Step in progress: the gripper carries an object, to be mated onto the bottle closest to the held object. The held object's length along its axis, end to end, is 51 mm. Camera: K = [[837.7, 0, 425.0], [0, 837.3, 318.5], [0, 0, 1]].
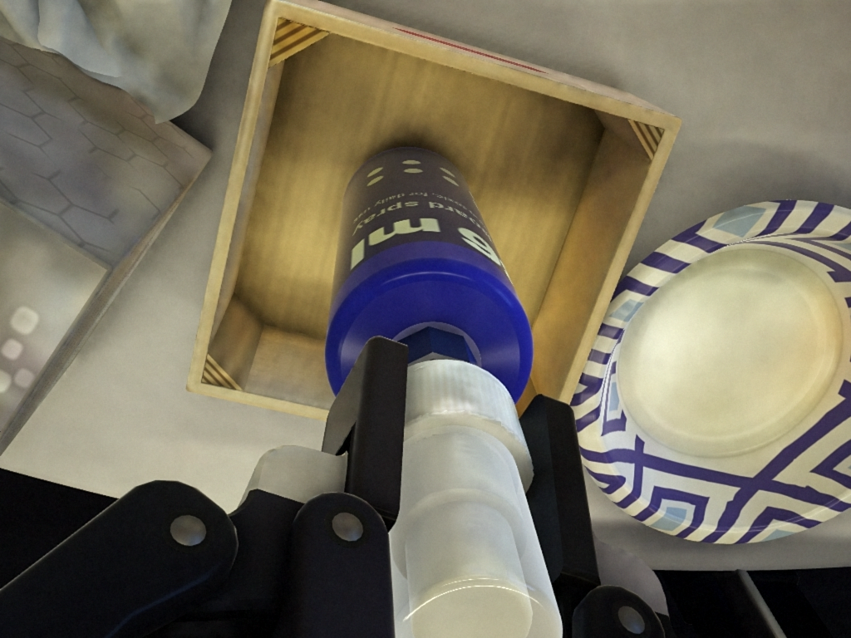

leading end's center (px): (440, 428)
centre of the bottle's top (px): (435, 398)
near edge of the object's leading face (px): (430, 359)
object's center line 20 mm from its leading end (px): (451, 496)
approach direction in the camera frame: [-0.06, -0.39, 0.92]
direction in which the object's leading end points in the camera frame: [-0.07, -0.40, 0.91]
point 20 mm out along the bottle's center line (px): (442, 446)
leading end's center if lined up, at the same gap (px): (448, 484)
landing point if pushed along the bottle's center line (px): (428, 349)
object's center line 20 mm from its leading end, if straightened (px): (449, 494)
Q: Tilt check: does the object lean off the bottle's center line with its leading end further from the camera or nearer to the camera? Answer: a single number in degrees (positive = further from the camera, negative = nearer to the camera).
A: -1
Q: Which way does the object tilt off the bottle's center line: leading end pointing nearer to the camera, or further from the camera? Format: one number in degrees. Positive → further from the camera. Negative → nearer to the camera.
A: -1
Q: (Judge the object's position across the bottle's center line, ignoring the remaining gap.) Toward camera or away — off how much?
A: 11.9 mm toward the camera.
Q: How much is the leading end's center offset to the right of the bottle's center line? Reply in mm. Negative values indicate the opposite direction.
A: 0.0
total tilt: 1 degree
